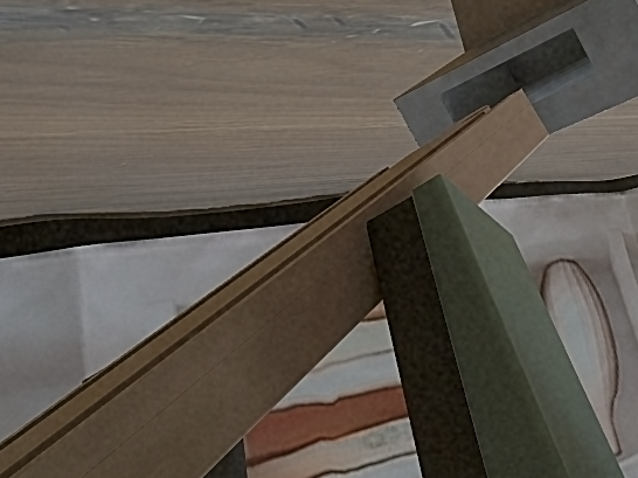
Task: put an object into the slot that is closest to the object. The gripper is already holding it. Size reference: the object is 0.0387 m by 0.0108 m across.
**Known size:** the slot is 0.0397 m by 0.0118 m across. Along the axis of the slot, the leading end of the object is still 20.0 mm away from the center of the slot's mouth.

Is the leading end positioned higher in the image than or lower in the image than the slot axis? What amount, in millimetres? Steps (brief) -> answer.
Leading end at (487, 132), slot at (513, 84)
Gap along the axis ≈ 20.0 mm
Pushed straight in, it lands at (521, 103)
Its miss has a component of 17.0 px toward the bottom of the picture
Scale that way ≈ 3.98 px/mm
Offset = 17.0 / 3.98 = 4.3 mm
So: lower, 4.3 mm
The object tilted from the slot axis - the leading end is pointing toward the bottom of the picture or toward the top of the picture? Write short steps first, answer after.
Leading end at (487, 132)
50 mm back along its center line: (390, 211)
If it were straight, that would be at (374, 228)
The difference has a component of 20.8 px toward the top of the picture
At about 4.97 px/mm, that's 20.8 / 4.97 = 4.2 mm
Its tail end leans asin(4.2 / 50) = 5° that way, so its leading end points toward the bottom of the picture
So: down
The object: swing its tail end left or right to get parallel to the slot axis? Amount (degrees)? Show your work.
Leading end at (487, 132)
50 mm back along its center line: (390, 211)
If it were straight, that would be at (374, 228)
The difference has a component of 16.5 px right
At about 5.06 px/mm, that's 16.5 / 5.06 = 3.3 mm
Its tail end leans asin(3.3 / 50) = 4° that way, so its leading end points left
So: left, 4°
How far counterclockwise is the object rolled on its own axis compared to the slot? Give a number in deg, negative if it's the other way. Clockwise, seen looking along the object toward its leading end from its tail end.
4
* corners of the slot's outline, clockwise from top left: (438, 94), (572, 27), (597, 73), (461, 136)
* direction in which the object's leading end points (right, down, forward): [0.41, -0.32, 0.86]
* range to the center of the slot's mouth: 22.9 cm
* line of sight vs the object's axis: 26°
